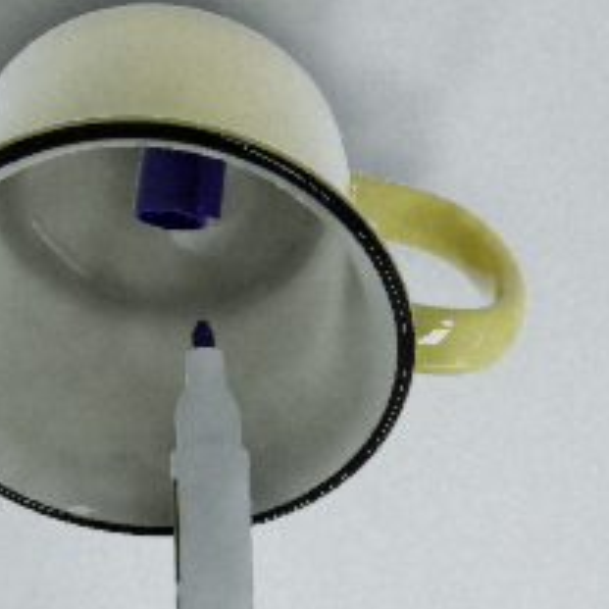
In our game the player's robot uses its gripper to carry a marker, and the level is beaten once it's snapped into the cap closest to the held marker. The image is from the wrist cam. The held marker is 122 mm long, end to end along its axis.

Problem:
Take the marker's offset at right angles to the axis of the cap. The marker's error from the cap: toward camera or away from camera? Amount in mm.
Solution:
Toward camera, 5.3 mm.
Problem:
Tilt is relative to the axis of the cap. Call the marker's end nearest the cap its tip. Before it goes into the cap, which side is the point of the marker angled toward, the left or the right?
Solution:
It's angled toward the left.
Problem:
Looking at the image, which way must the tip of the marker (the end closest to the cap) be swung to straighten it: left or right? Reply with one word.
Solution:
right
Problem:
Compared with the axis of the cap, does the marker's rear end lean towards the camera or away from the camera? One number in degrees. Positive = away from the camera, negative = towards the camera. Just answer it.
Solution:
-13.9
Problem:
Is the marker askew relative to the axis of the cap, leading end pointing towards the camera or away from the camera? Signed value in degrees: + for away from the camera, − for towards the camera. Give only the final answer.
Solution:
13.9
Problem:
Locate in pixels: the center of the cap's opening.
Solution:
(169, 220)
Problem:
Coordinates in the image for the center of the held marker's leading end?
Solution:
(201, 320)
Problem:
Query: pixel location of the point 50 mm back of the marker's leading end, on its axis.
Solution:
(213, 562)
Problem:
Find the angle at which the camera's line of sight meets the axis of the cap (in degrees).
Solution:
73.0°
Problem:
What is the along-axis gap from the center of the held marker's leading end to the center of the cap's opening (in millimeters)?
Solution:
21.9 mm
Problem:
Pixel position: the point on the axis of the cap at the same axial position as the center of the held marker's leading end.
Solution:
(156, 318)
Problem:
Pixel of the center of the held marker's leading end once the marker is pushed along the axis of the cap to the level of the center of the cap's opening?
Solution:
(215, 220)
